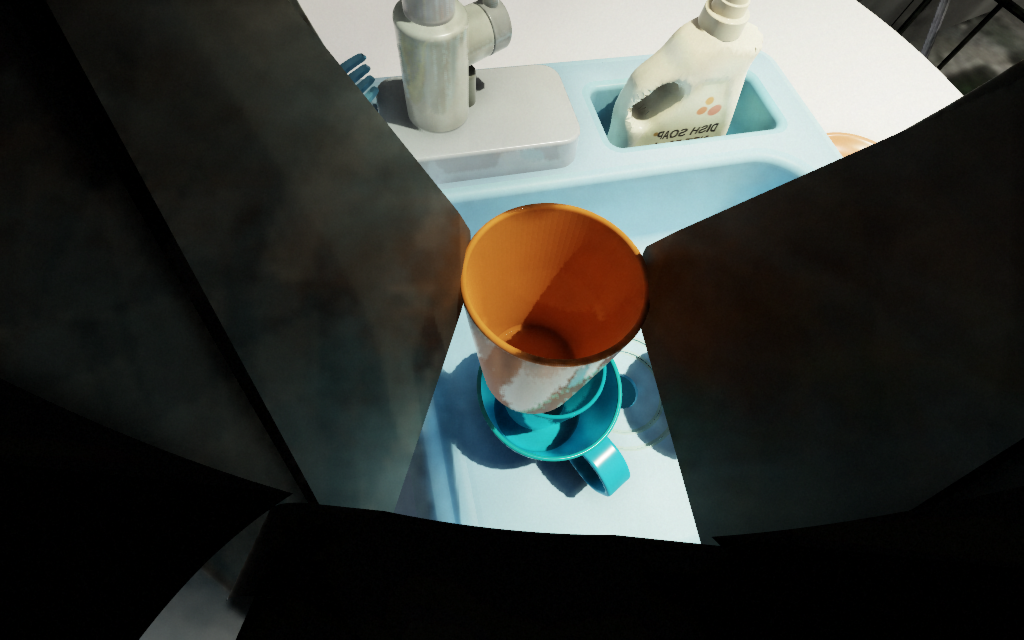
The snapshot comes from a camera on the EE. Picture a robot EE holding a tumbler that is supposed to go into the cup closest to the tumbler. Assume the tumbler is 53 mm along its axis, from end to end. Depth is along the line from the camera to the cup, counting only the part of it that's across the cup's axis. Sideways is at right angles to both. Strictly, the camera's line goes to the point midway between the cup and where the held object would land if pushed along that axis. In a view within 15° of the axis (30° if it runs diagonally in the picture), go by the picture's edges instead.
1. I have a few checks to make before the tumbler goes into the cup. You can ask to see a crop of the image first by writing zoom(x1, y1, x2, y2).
zoom(360, 270, 720, 630)
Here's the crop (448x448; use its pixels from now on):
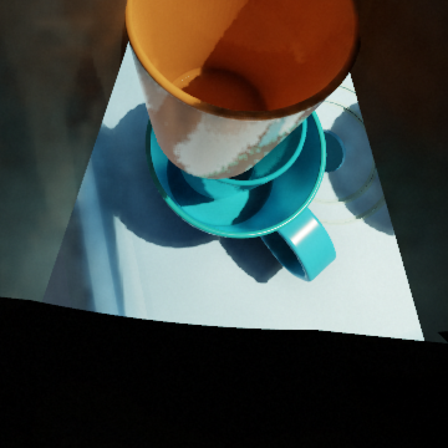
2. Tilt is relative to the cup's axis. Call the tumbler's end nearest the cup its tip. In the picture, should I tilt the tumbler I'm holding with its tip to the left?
Yes
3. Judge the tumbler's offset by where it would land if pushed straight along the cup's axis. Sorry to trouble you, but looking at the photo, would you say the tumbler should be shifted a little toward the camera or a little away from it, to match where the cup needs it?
away
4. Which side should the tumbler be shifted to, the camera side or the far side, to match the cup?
The far side, 13 mm.
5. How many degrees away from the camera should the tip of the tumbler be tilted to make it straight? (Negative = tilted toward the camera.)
3.1°
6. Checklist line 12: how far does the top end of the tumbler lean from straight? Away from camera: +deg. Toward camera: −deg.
3.1°
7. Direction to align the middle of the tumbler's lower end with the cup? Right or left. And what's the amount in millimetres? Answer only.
6 mm right
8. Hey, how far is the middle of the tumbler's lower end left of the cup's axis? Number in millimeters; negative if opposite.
+6
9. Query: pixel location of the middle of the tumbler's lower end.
[212, 121]
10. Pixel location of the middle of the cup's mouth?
[240, 117]
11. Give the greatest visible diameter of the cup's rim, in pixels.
127
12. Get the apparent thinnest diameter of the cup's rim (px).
117
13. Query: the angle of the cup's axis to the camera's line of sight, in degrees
20.9
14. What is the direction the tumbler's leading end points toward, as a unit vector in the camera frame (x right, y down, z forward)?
[-0.07, 0.47, 0.88]
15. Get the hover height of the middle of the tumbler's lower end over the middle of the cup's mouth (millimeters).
24
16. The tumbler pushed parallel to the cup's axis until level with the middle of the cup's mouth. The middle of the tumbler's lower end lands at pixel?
[202, 146]
